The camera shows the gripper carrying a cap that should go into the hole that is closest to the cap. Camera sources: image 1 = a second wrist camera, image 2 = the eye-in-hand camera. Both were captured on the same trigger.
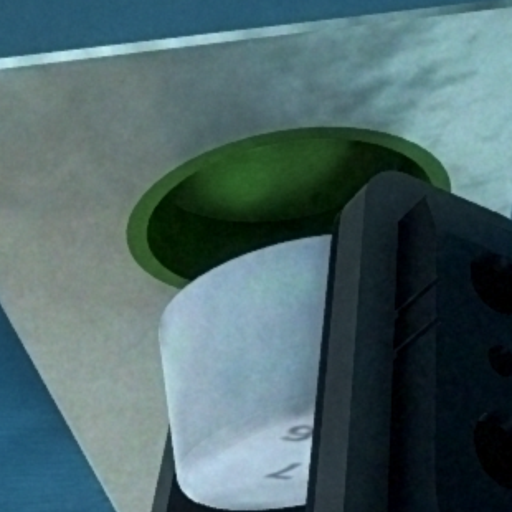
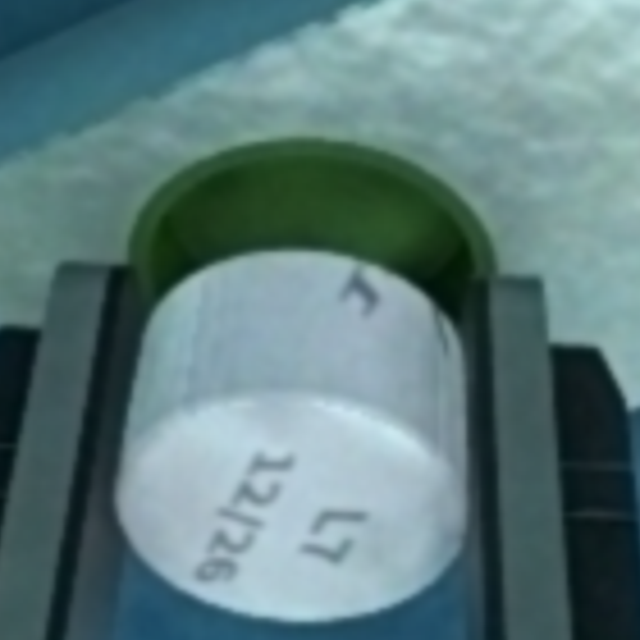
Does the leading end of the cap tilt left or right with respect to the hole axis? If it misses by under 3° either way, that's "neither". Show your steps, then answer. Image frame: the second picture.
Leading end at [302, 366]
10 mm back along its center line: [294, 452]
If it were straight, that would be at [295, 455]
The difference has a component of 0.7 px left
At about 10.72 px/mm, that's 0.7 / 10.72 = 0.1 mm
Its back end leans asin(0.1 / 10) = 1° that way, so its leading end points right
Answer: neither

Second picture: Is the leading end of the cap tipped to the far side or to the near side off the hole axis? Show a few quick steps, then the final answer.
Leading end at [302, 366]
10 mm back along its center line: [294, 452]
If it were straight, that would be at [295, 455]
The difference has a component of 2.9 px to the near side
At about 6.57 px/mm, that's 2.9 / 6.57 = 0.4 mm
Its back end leans asin(0.4 / 10) = 2° that way, so its leading end points to the far side
Answer: Far side

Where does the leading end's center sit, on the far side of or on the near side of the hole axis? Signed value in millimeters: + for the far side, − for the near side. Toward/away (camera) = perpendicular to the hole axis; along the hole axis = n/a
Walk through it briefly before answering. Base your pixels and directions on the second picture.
The second picture: leading end at [302, 366], hole at [311, 275]
The first picture: leading end at [302, 304], hole at [294, 221]
Let g be the gap along the axis, d the offset away from the second picture's camera, and s the offset to the right in the second picture
s ≈ -0.1 mm
In the second picture it looks 8.7 mm out along the axis: 0.75 g + 0.66 d = 8.7
In the first picture it looks 9.4 mm out along the axis: 0.87 g - 0.29 d + 0.4 s = 9.4
Solving: g = 11.1 mm, d = 0.6 mm
Answer: +0.6
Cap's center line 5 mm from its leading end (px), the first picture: [310, 345]
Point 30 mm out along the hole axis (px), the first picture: [329, 473]
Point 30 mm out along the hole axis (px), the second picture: [289, 542]
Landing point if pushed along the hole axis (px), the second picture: [310, 278]
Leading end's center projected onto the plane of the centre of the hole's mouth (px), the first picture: [291, 220]

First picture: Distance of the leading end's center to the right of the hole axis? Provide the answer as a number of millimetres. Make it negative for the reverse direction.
-0.4
